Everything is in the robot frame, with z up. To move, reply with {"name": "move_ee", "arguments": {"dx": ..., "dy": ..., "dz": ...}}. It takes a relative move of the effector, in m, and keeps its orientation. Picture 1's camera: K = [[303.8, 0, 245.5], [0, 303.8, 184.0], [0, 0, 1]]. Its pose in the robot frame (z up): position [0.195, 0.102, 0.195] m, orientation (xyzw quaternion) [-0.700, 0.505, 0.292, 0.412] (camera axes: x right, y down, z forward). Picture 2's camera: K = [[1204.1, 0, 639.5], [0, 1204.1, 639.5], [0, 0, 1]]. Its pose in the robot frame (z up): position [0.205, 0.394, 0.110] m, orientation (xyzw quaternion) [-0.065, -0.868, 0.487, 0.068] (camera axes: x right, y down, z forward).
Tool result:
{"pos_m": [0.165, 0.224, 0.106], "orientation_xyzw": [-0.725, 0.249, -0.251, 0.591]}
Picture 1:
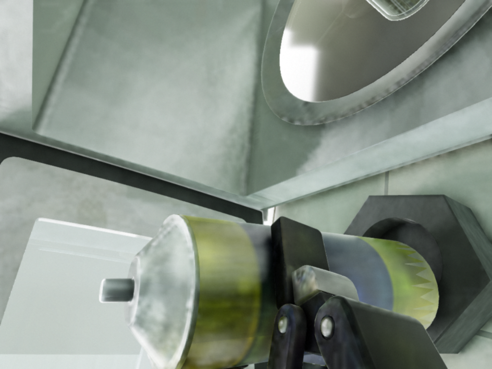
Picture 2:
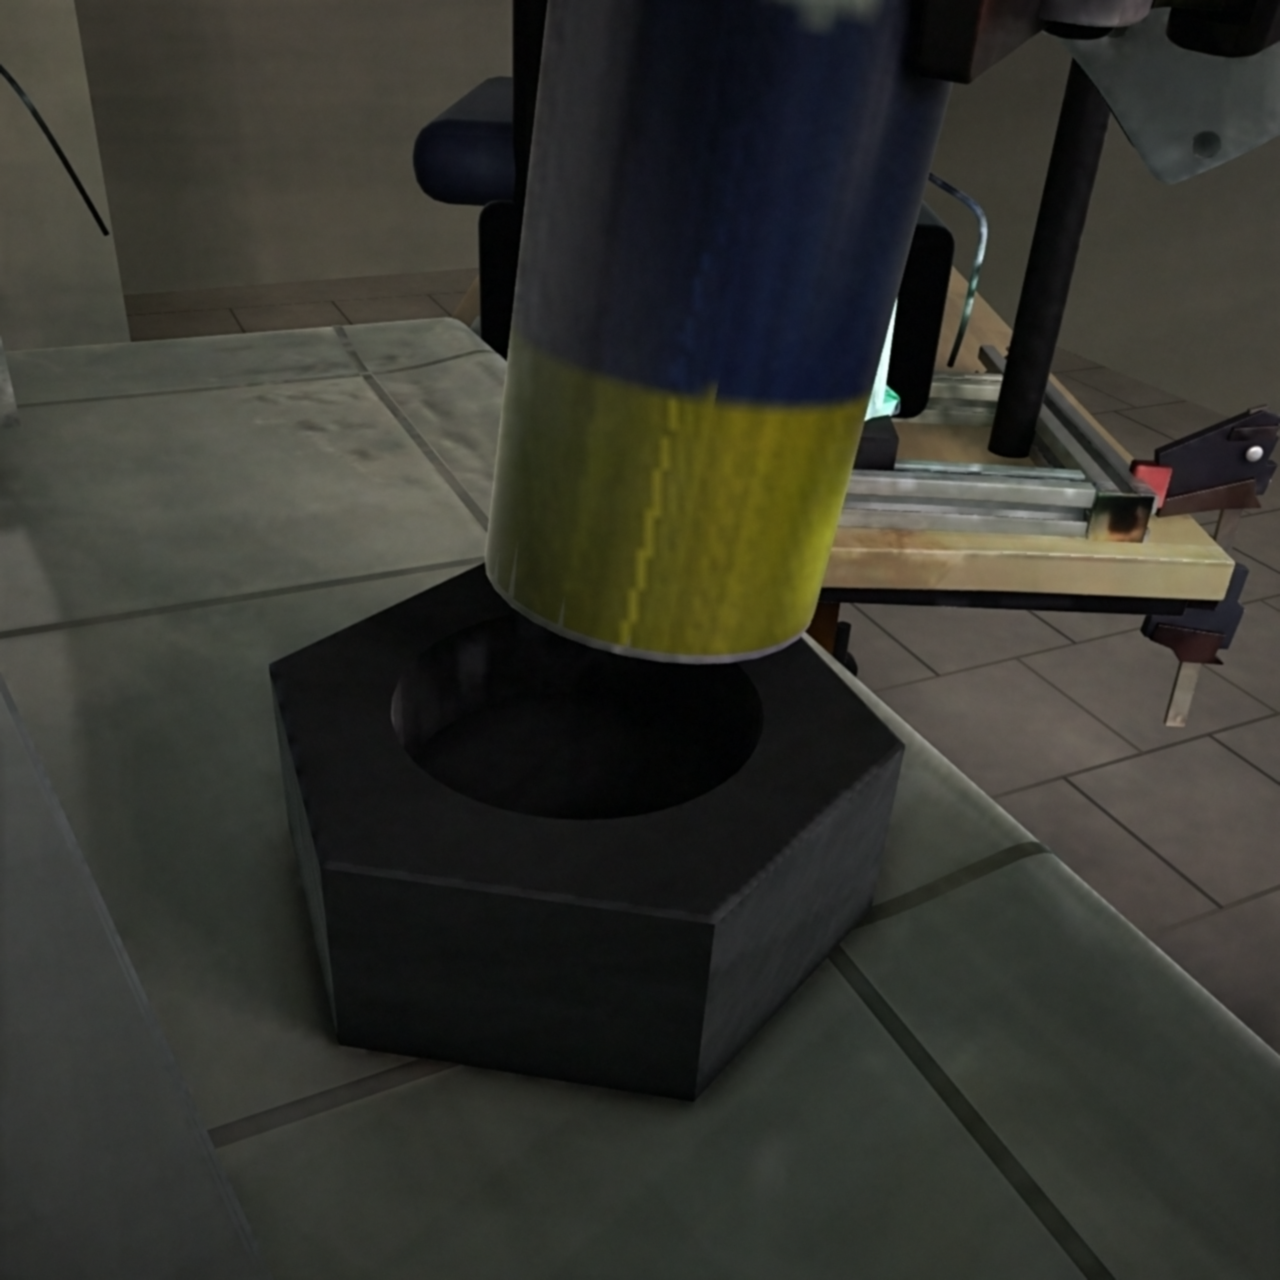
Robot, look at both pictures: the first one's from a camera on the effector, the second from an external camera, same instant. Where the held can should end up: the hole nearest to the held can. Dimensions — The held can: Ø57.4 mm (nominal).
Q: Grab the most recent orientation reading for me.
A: [-0.725, 0.249, -0.251, 0.591]

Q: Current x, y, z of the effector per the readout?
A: [0.165, 0.224, 0.106]
